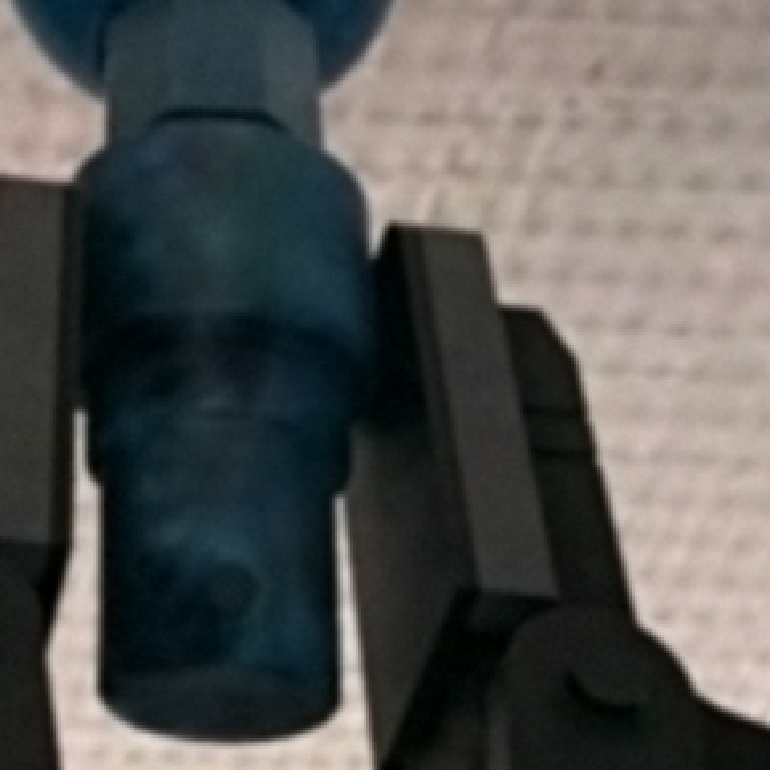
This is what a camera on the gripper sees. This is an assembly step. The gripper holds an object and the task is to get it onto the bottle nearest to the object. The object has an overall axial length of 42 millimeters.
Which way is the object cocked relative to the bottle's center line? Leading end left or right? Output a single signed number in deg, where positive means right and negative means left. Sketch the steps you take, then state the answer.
Leading end at [216, 202]
30 mm back along its center line: [208, 548]
If it were straight, that would be at [229, 499]
The difference has a component of 23.3 px left
At about 14.08 px/mm, that's 23.3 / 14.08 = 1.7 mm
Its rear end leans asin(1.7 / 30) = 3° that way, so its leading end points right
=> +3
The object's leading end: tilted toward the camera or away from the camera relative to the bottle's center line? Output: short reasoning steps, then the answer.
Leading end at [216, 202]
30 mm back along its center line: [208, 548]
If it were straight, that would be at [229, 499]
The difference has a component of 56.7 px away from the camera
At about 8.76 px/mm, that's 56.7 / 8.76 = 6.5 mm
Its rear end leans asin(6.5 / 30) = 13° that way, so its leading end points toward the camera
=> Toward
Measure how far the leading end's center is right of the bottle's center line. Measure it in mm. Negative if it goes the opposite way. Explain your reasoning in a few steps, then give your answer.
Leading end at [216, 202], bottle at [212, 192]
Gap along the axis ≈ 3.6 mm
Pushed straight on, it lands at [215, 172]
Its miss has a component of 4.2 px right
Scale that way ≈ 12.35 px/mm
Offset = 4.2 / 12.35 = 0.3 mm
=> +0.3
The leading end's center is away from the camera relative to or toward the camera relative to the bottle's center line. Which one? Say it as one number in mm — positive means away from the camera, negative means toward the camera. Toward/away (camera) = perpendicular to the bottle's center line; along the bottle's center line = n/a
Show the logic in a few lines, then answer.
Leading end at [216, 202], bottle at [212, 192]
Gap along the axis ≈ 3.6 mm
Pushed straight on, it lands at [215, 172]
Its miss has a component of 20.5 px toward the camera
Scale that way ≈ 8.95 px/mm
Offset = 20.5 / 8.95 = 2.3 mm
=> -2.3
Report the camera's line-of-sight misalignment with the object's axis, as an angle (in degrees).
56 degrees
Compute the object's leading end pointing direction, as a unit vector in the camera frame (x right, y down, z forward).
[0.06, -0.83, 0.56]
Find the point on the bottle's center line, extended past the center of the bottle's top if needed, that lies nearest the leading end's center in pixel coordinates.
[213, 223]
